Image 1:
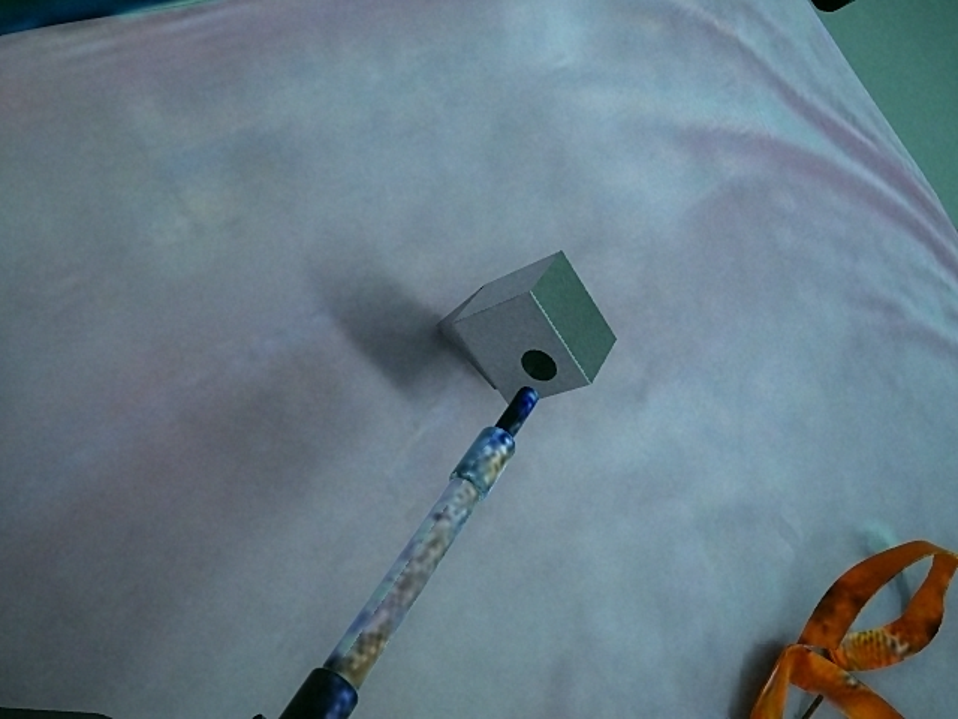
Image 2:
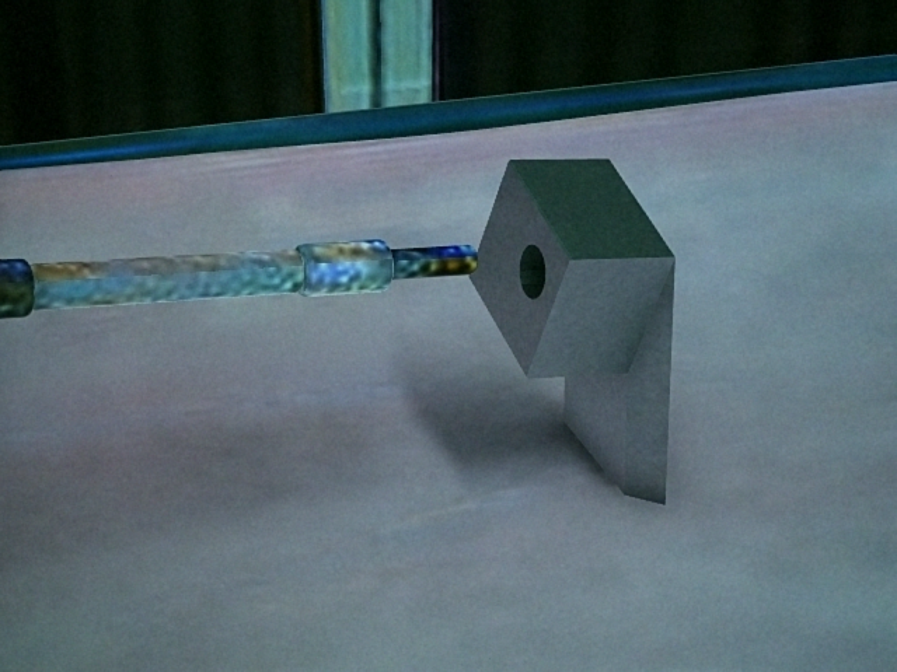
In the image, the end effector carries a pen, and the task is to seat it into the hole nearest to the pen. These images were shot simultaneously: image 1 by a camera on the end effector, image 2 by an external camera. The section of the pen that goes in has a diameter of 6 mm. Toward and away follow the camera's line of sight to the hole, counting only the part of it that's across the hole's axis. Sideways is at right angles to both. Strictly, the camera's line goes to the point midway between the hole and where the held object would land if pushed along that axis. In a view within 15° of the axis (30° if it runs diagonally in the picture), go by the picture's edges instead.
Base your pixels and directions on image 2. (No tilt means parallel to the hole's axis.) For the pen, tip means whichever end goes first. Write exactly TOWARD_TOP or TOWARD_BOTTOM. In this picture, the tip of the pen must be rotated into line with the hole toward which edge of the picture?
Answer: TOWARD_BOTTOM
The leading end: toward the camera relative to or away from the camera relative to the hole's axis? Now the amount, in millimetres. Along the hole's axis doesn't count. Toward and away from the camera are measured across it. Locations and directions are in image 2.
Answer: toward, 3 mm
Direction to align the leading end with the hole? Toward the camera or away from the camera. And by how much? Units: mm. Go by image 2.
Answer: away, 3 mm
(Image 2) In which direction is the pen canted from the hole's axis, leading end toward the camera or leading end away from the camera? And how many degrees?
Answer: toward, 0.7°
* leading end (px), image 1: [529, 393]
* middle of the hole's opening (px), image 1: [538, 365]
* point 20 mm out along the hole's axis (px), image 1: [510, 407]
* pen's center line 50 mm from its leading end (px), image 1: [440, 528]
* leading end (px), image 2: [473, 259]
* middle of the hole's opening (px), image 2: [532, 271]
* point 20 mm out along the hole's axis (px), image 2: [443, 274]
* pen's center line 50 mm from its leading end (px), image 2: [236, 274]
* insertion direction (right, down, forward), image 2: [0.90, -0.04, 0.44]
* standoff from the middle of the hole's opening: 15 mm
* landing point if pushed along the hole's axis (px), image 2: [538, 257]
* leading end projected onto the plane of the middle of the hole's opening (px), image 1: [549, 363]
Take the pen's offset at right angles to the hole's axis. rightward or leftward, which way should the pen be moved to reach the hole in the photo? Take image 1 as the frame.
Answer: leftward
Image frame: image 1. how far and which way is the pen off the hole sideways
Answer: 2 mm right
